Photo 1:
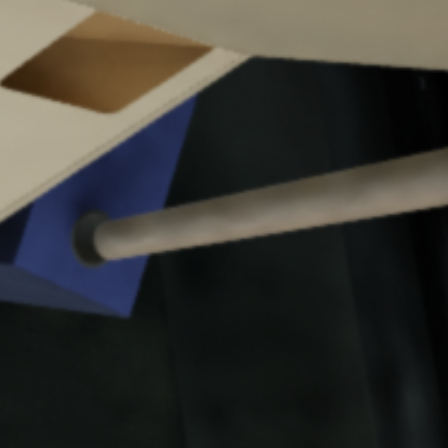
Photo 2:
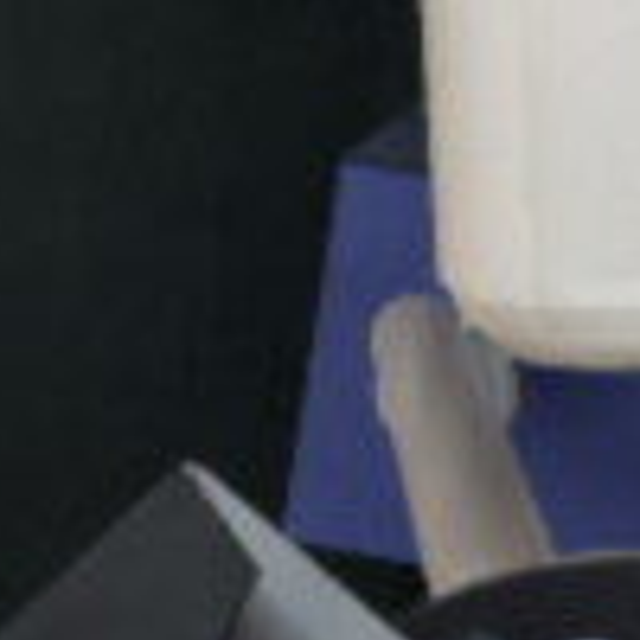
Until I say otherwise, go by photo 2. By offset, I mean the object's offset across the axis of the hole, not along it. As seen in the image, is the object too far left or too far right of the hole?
Too far left

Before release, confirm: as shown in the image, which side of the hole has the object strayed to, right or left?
Left

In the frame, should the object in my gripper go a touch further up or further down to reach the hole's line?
down

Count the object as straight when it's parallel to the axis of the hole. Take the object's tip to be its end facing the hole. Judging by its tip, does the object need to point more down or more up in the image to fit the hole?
down

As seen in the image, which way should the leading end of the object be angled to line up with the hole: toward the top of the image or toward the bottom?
bottom

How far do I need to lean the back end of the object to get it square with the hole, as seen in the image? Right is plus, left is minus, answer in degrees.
-11.9°
